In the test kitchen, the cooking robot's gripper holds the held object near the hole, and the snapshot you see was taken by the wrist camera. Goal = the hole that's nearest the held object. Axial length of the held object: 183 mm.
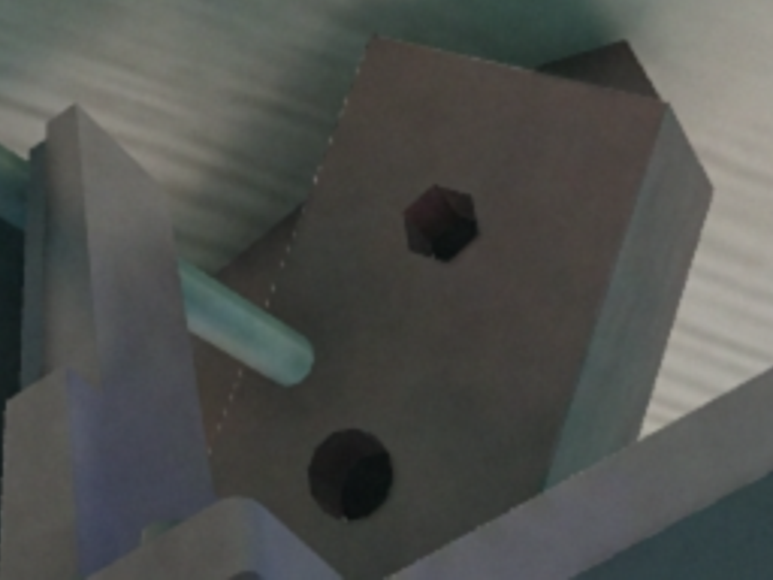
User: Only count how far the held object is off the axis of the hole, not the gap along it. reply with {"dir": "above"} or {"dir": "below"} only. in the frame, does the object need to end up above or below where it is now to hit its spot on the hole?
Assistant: {"dir": "below"}
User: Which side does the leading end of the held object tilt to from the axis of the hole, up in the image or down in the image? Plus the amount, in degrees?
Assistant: 4° down
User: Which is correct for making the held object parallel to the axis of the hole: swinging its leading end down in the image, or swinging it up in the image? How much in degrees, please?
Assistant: 4° up
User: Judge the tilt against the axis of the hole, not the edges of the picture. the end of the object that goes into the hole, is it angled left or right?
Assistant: right
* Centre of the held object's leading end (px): [294, 361]
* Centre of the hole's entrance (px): [350, 474]
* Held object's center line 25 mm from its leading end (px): [176, 289]
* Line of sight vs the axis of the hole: 23°
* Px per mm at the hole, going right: 7.7
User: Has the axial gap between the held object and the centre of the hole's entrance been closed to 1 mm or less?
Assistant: No
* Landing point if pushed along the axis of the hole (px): [329, 389]
